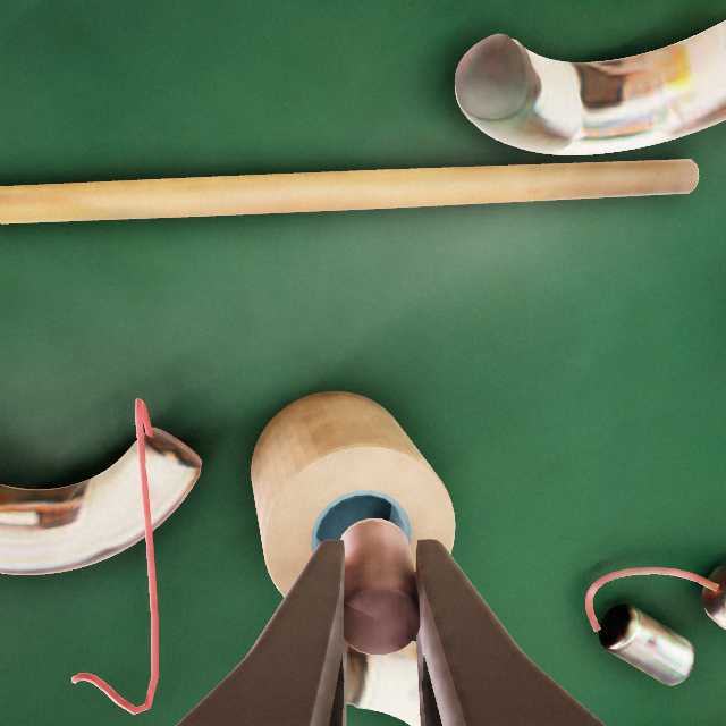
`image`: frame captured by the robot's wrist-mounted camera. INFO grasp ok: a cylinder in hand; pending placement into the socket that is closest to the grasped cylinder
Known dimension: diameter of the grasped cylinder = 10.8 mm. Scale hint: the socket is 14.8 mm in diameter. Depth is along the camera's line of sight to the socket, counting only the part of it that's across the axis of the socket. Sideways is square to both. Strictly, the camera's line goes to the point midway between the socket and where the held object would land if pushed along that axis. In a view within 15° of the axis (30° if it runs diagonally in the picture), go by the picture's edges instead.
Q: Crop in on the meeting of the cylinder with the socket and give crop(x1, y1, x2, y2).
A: crop(260, 390, 510, 640)
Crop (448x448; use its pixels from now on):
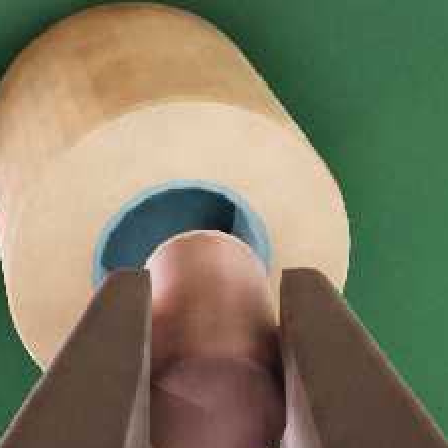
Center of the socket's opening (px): x=182, y=265
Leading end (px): x=203, y=285
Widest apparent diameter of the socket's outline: 166 px
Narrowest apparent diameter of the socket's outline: 149 px
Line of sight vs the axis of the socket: 27 deg
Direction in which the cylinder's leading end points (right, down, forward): [-0.03, -0.27, 0.96]
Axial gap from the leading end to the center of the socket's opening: 10.5 mm
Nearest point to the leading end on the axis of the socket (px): x=205, y=319
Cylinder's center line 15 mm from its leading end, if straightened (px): x=243, y=375
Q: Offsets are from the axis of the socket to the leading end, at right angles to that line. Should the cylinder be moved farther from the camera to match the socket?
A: Yes
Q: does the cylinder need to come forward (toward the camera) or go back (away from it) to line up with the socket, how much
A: back, 3.0 mm
